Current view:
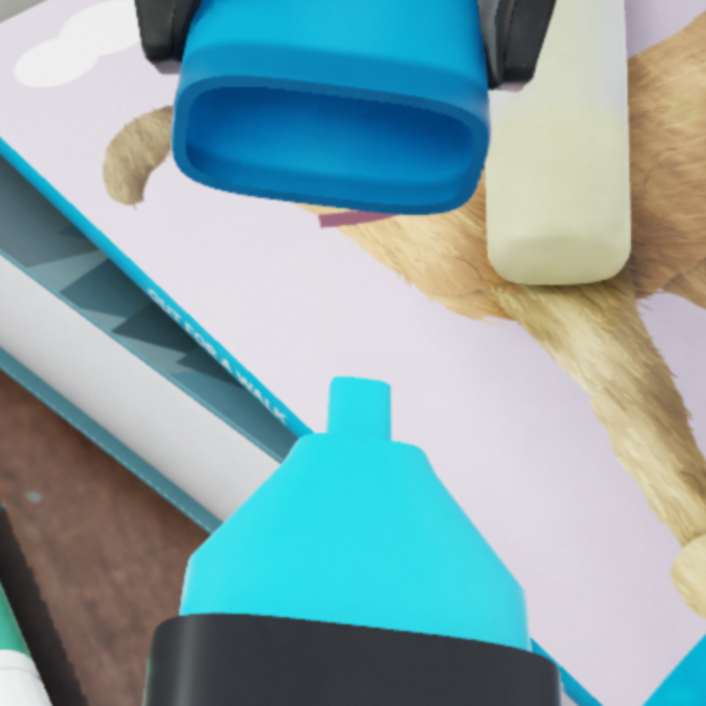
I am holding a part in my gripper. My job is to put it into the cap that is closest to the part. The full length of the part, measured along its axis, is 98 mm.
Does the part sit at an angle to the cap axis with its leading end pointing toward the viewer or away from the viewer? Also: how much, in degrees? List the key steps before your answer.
Leading end at (360, 378)
20 mm back along its center line: (352, 606)
If it were straight, that would be at (351, 600)
The difference has a component of 6.4 px away from the viewer
At about 8.05 px/mm, that's 6.4 / 8.05 = 0.8 mm
Its back end leans asin(0.8 / 20) = 2° that way, so its leading end points toward the viewer
Answer: 2 degrees toward
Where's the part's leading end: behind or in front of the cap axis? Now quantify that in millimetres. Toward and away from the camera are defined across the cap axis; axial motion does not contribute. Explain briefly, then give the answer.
Leading end at (360, 378), cap at (328, 147)
Gap along the axis ≈ 25.5 mm
Pushed straight in, it lands at (369, 153)
Its miss has a component of 3.9 px away from the viewer
Scale that way ≈ 8.97 px/mm
Offset = 3.9 / 8.97 = 0.4 mm
Answer: 0.4 mm behind
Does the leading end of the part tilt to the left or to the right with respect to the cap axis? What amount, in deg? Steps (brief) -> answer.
Leading end at (360, 378)
20 mm back along its center line: (352, 606)
If it were straight, that would be at (351, 600)
The difference has a component of 1.8 px to the right
At about 14.66 px/mm, that's 1.8 / 14.66 = 0.1 mm
Its back end leans asin(0.1 / 20) = 0° that way
Answer: 0 degrees
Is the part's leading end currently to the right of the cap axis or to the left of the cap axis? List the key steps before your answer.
Leading end at (360, 378), cap at (328, 147)
Gap along the axis ≈ 25.5 mm
Pushed straight in, it lands at (369, 153)
Its miss has a component of 40.5 px to the right
Scale that way ≈ 11.75 px/mm
Offset = 40.5 / 11.75 = 3.4 mm
Answer: Right
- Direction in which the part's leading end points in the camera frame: [0.06, -0.80, 0.59]
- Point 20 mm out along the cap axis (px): (318, 319)
